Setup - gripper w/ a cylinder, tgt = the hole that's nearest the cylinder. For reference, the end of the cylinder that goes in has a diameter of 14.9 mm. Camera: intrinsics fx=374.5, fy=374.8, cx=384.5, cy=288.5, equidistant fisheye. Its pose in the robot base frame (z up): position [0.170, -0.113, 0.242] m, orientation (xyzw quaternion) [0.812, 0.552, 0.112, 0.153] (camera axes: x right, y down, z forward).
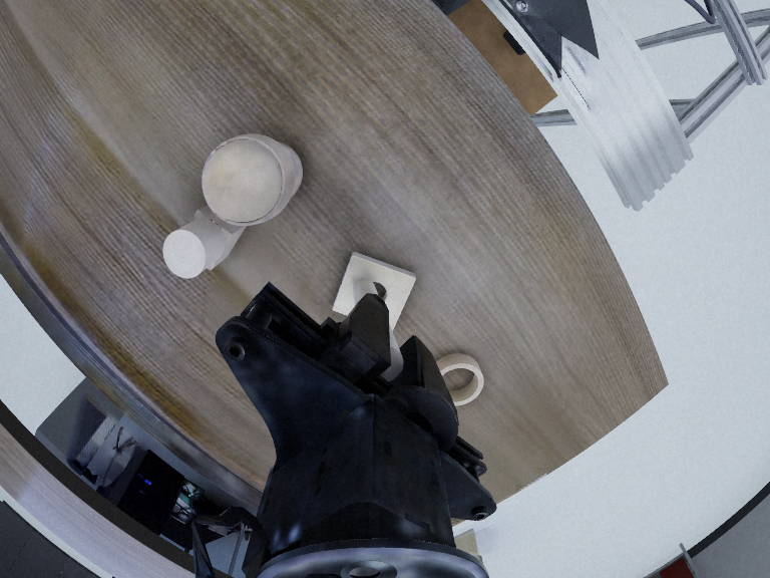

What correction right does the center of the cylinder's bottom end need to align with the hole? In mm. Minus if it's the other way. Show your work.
Leading end at x=363, y=288, hole at x=373, y=294
Gap along the axis ≈ 3.5 mm
Pushed straight in, it lands at x=364, y=287
Its miss has a component of 10.2 px left
Scale that way ≈ 1.49 px/mm
Offset = 10.2 / 1.49 = 6.8 mm
Final answer: 6.8
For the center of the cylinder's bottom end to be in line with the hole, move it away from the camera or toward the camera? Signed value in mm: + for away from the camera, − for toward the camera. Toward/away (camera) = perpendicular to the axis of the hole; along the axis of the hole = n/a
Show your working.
Leading end at x=363, y=288, hole at x=373, y=294
Gap along the axis ≈ 3.5 mm
Pushed straight in, it lands at x=364, y=287
Its miss has a component of 6.5 px toward the camera
Scale that way ≈ 1.38 px/mm
Offset = 6.5 / 1.38 = 4.7 mm
Final answer: 4.7
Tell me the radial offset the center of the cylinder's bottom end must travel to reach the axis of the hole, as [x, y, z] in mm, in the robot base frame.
[7.3, 4.1, 0.0]
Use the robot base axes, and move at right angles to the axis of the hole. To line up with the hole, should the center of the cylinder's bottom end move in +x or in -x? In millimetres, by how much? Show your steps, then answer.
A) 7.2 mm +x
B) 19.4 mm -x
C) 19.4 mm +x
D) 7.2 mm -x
Move right ≈ 6.8 mm, along [0.44, 0.90, 0.00]
Move away from the camera ≈ 4.7 mm, along [0.90, -0.44, 0.00]
x: 6.8 × 0.44 + 4.7 × 0.9 = 7.2 mm
Final answer: A
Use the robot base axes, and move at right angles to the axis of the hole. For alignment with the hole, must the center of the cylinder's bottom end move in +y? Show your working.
Move right ≈ 6.8 mm, along [0.44, 0.90, 0.00]
Move away from the camera ≈ 4.7 mm, along [0.90, -0.44, 0.00]
y: 6.8 × 0.9 + 4.7 × -0.44 = 4.1 mm
Final answer: Yes
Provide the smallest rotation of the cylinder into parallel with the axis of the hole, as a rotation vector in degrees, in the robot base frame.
[9, 5, 0]
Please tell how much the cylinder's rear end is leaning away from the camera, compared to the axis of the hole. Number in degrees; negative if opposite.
-9
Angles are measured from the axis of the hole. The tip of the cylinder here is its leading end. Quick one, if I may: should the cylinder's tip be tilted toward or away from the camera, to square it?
Toward
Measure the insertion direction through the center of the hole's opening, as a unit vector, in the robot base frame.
[0.00, 0.00, -1.00]
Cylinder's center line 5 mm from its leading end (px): x=364, y=290
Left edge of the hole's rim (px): x=360, y=293
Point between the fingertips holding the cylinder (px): x=380, y=338
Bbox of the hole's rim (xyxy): [361, 282, 386, 305]
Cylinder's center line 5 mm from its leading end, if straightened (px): x=363, y=291
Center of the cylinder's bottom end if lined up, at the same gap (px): x=373, y=296
